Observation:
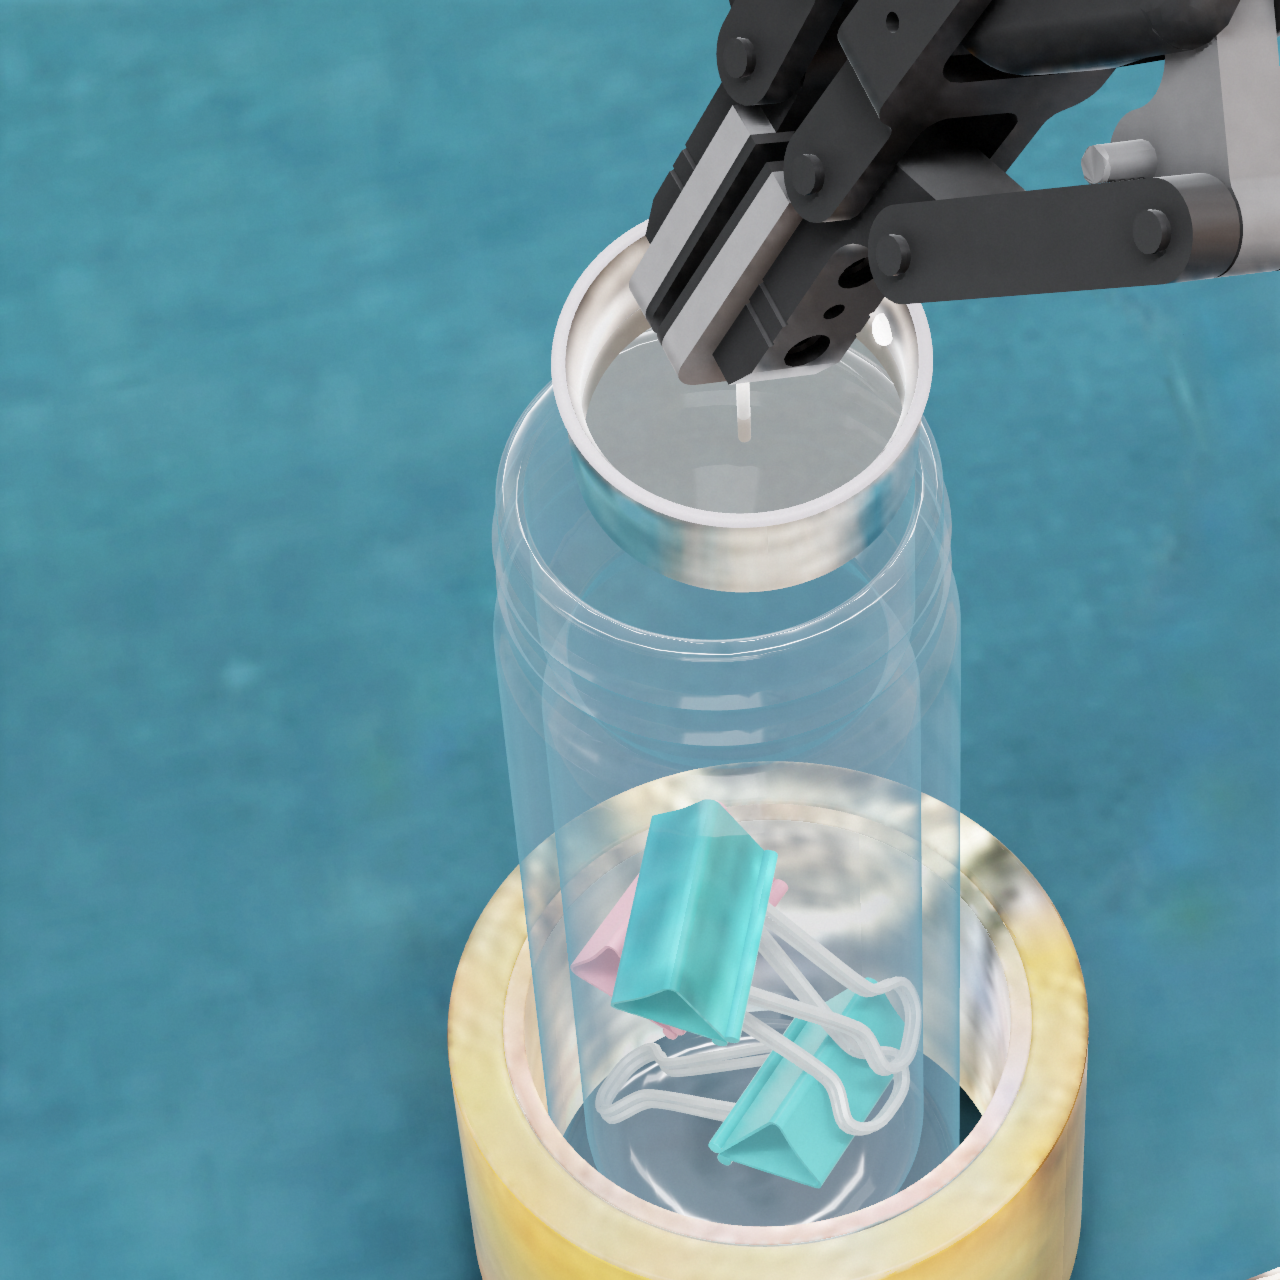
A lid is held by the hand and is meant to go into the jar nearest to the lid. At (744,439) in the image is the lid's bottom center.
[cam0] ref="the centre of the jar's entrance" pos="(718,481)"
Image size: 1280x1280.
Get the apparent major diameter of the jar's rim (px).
396 px
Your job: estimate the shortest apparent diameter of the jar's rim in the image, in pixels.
299 px
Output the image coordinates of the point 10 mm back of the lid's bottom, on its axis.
(743,402)
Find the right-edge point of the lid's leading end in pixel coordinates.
(918,430)
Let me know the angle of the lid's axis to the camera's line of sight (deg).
30 degrees
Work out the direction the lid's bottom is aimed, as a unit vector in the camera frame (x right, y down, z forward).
[0.04, 0.46, 0.89]
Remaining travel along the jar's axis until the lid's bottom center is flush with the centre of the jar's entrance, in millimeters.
6.3 mm
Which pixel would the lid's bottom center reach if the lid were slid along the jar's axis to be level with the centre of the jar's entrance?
(746,468)
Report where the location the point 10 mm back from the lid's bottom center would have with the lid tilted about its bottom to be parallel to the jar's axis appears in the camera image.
(742,391)
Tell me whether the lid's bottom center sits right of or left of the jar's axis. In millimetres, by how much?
right, 3.9 mm
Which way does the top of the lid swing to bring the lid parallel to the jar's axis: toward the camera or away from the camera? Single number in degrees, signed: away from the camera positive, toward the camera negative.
11
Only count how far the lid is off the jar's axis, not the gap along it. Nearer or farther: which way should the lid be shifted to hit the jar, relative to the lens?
Nearer
